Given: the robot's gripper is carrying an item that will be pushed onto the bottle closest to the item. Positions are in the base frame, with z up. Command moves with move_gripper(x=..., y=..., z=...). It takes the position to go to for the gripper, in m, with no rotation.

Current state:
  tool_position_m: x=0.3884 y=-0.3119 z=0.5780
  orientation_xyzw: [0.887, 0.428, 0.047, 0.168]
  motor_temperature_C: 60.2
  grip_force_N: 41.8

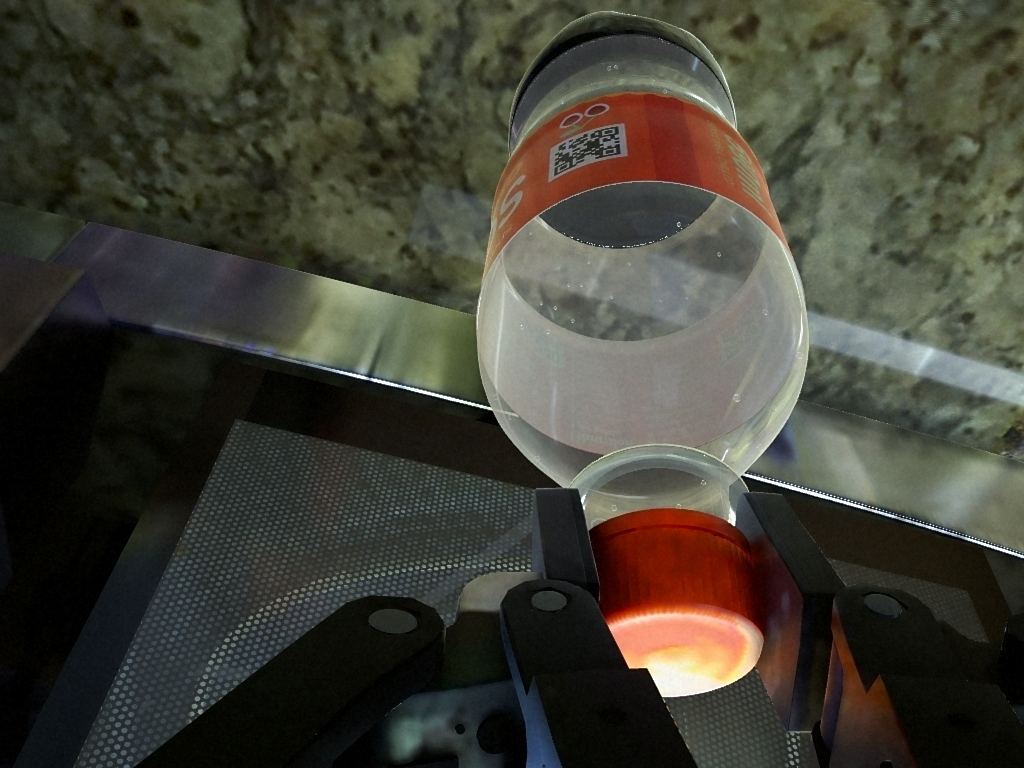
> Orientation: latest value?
[0.887, 0.428, 0.047, 0.168]
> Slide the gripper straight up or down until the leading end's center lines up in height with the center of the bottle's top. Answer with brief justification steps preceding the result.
Now at x=0.3884 y=-0.3119 z=0.5780
Move by x=0.0000 y=0.0000 z=-0.0089
x: 0.3884 + 0.0000 = 0.3884
y: -0.3119 + 0.0000 = -0.3119
z: 0.5780 - 0.0089 = 0.5691
Final answer: move_gripper(x=0.3884, y=-0.3119, z=0.5691)
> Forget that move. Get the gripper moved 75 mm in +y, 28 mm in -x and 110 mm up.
move_gripper(x=0.3604, y=-0.2369, z=0.6880)
